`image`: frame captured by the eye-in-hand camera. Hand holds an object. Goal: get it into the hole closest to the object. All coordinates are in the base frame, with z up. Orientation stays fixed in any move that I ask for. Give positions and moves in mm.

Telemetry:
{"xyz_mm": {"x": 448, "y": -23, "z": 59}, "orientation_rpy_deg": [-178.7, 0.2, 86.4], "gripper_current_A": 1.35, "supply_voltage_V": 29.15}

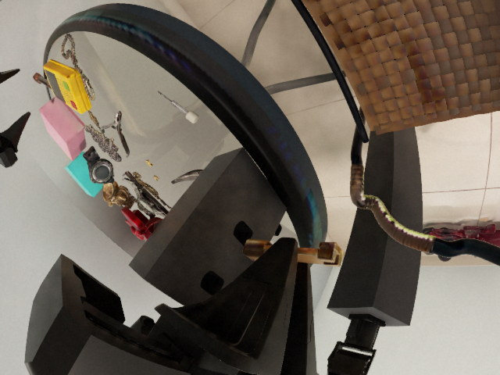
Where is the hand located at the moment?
{"x": 448, "y": -23, "z": 59}
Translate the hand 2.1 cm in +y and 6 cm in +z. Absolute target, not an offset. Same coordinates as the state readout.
{"x": 448, "y": -2, "z": 119}
